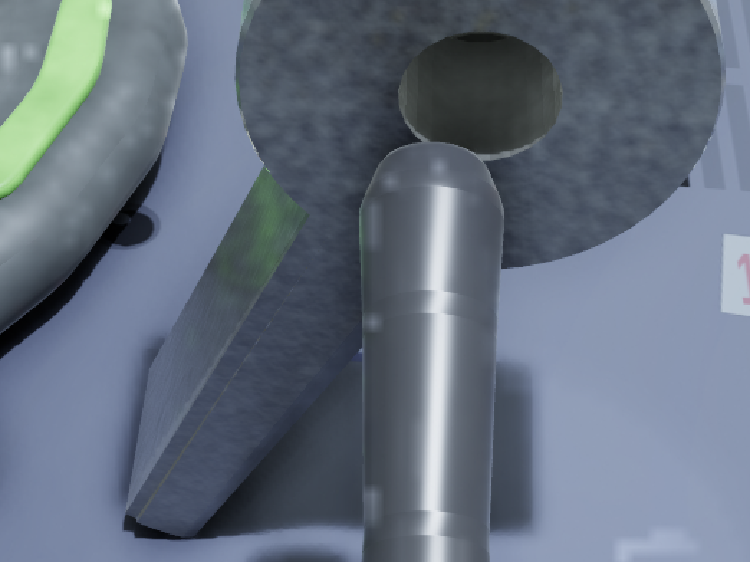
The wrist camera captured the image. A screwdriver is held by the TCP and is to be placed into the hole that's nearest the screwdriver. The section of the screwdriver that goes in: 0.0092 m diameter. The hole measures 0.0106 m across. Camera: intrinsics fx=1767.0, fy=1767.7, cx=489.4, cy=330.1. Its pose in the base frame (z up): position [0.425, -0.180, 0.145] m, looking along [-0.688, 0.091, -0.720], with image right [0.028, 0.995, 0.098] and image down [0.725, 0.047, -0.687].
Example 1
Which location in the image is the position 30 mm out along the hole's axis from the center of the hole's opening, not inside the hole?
(483, 454)
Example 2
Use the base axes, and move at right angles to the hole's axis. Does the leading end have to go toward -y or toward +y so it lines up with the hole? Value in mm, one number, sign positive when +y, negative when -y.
3
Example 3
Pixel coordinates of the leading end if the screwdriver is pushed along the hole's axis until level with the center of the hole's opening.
(433, 132)
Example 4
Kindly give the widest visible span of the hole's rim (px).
164
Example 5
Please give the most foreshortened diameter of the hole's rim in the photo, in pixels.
129
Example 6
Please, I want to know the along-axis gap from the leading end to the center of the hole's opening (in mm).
3
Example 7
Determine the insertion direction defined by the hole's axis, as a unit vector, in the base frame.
[-1.00, 0.02, 0.00]
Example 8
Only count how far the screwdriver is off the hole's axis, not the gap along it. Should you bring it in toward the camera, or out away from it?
In toward the camera
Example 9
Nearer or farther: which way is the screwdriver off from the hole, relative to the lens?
Farther
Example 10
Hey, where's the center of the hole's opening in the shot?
(480, 98)
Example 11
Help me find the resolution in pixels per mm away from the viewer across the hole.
12.1
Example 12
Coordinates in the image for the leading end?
(433, 157)
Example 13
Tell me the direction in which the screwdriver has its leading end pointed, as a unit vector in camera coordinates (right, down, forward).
[0.00, -0.90, 0.44]
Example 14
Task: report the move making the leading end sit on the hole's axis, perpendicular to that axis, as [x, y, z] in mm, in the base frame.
[0.1, 2.8, 3.1]
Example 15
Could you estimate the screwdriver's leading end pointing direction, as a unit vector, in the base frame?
[-0.96, 0.00, 0.30]
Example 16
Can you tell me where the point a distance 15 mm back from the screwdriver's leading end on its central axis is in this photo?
(429, 364)
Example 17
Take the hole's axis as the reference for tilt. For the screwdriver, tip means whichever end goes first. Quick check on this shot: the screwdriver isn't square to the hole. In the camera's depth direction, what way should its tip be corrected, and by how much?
Away from the camera, 17°
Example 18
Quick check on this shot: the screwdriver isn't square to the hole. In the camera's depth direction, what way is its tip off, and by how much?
Toward the camera, 17°
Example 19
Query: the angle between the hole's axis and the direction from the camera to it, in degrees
39
